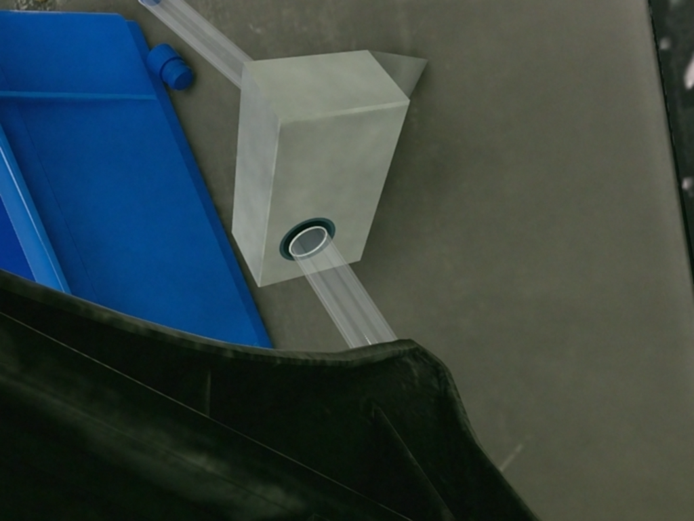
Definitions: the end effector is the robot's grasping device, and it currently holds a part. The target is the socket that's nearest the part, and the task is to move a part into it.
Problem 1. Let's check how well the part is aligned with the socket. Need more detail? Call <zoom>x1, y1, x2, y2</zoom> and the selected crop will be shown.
<zoom>230, 160, 440, 370</zoom>
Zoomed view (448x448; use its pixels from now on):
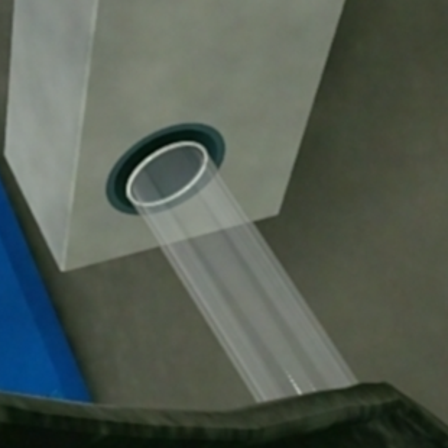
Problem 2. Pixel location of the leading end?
(167, 173)
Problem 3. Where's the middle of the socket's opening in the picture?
(166, 170)
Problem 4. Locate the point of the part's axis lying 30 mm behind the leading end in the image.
(279, 348)
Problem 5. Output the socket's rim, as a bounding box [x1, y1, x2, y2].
[113, 129, 217, 209]
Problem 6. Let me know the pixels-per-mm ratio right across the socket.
7.4
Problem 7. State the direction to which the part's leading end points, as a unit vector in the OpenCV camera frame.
[-0.49, -0.73, 0.47]
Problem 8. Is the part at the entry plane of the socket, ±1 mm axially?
yes
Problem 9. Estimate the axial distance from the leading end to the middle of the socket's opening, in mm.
0.8 mm
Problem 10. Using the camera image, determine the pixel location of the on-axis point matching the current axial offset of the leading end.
(168, 174)
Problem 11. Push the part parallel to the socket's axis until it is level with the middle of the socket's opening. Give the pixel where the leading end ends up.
(164, 169)
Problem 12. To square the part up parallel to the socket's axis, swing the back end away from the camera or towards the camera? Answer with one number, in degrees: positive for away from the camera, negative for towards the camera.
-3
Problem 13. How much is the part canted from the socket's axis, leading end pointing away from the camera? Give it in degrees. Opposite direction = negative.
-3
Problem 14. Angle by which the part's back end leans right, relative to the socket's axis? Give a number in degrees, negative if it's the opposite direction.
2
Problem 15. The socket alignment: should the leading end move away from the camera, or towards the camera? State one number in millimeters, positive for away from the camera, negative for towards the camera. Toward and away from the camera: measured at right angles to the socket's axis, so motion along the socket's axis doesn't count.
0.4
